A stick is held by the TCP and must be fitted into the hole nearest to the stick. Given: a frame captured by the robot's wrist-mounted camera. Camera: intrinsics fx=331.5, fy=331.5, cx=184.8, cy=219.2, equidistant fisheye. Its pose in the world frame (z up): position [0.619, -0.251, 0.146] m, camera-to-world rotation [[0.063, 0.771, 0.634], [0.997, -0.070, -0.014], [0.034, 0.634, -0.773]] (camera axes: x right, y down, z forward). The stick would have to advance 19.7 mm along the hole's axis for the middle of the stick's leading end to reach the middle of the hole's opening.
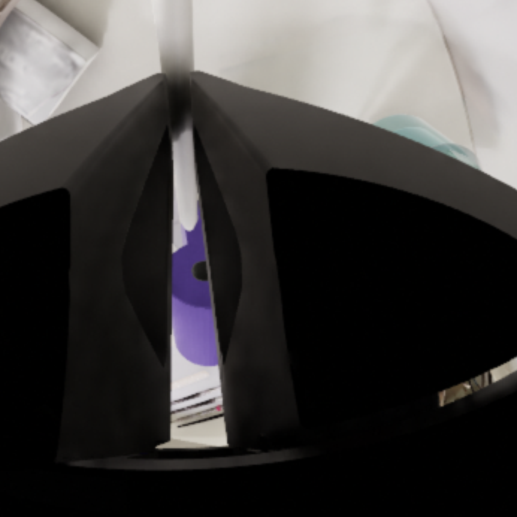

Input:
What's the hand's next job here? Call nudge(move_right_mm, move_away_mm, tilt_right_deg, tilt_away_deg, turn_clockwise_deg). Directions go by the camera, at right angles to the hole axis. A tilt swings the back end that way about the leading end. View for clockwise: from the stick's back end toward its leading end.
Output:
nudge(5.8, -1.0, 0, 5, 0)
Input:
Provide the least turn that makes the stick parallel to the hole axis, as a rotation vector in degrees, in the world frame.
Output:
[0, -5, 0]
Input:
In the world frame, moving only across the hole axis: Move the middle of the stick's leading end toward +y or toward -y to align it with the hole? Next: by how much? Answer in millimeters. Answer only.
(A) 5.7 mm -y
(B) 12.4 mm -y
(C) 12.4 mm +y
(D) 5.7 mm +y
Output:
D
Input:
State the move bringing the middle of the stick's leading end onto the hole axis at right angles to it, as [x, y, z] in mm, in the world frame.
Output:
[0.0, 5.7, 1.2]
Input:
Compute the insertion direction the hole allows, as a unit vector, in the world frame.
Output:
[1.00, 0.00, 0.00]
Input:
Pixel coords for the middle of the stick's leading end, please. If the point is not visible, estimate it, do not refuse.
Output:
[189, 228]
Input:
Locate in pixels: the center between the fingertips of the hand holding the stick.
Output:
[179, 95]
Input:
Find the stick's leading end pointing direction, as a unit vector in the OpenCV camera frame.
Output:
[0.06, 0.72, 0.69]
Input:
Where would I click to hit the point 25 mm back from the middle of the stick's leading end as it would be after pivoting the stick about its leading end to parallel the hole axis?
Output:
[184, 159]
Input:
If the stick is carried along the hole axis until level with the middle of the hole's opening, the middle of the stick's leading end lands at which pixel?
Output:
[192, 269]
